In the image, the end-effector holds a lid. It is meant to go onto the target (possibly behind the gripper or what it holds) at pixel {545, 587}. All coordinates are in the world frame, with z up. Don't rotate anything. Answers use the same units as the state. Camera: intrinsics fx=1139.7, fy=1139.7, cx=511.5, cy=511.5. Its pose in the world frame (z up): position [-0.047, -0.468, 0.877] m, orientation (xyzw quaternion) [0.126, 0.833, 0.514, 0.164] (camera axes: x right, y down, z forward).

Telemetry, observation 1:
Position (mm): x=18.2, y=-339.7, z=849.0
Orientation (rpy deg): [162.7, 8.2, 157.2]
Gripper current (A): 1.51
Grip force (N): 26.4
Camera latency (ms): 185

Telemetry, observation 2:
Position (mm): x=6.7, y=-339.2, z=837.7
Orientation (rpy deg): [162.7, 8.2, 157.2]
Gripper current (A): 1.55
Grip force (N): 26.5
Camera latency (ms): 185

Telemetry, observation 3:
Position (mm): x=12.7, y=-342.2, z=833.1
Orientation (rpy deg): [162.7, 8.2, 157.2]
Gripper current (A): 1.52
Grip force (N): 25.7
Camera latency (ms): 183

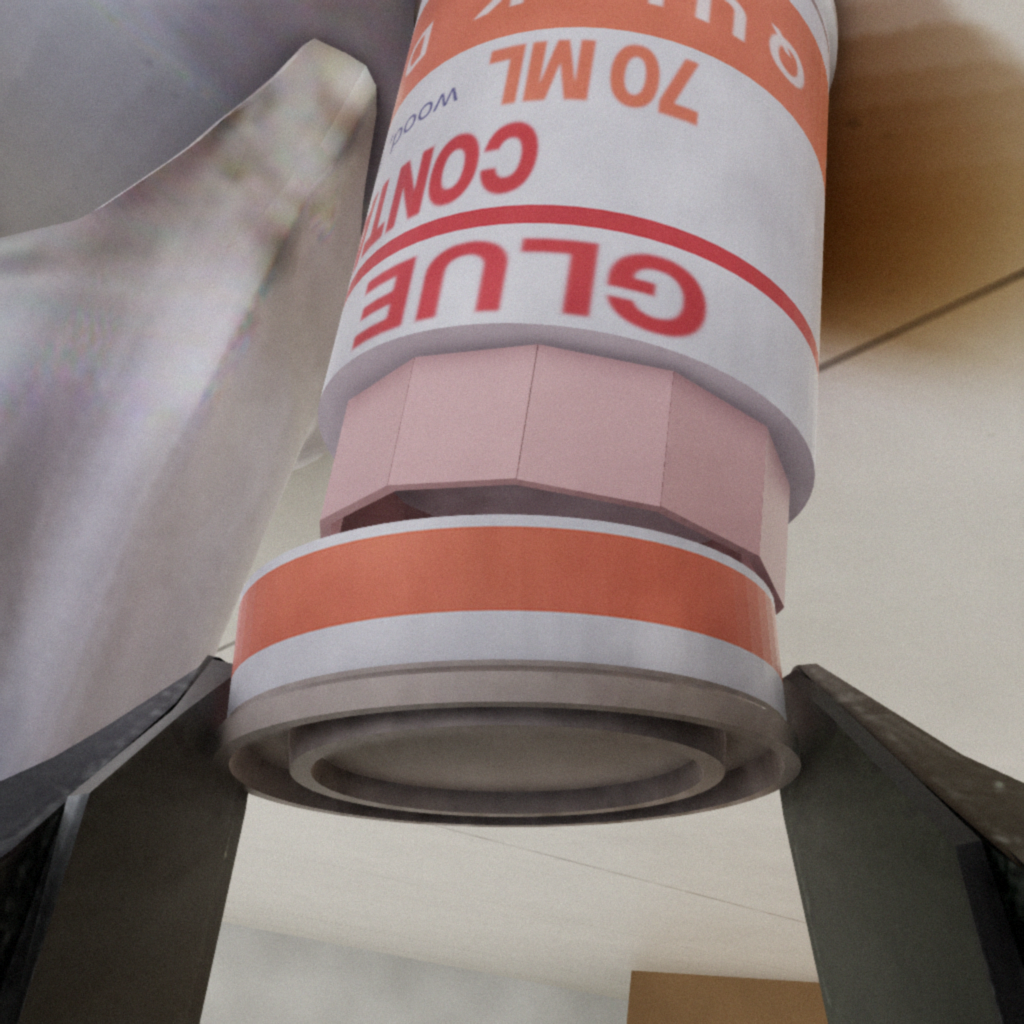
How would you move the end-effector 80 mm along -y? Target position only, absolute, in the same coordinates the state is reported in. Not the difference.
x=12.7, y=-422.2, z=833.1

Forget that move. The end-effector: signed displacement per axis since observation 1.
x=-5.5, y=-2.5, z=-15.9

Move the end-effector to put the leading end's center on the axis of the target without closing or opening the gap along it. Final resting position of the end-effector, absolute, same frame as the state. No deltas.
x=9.0, y=-340.6, z=833.1
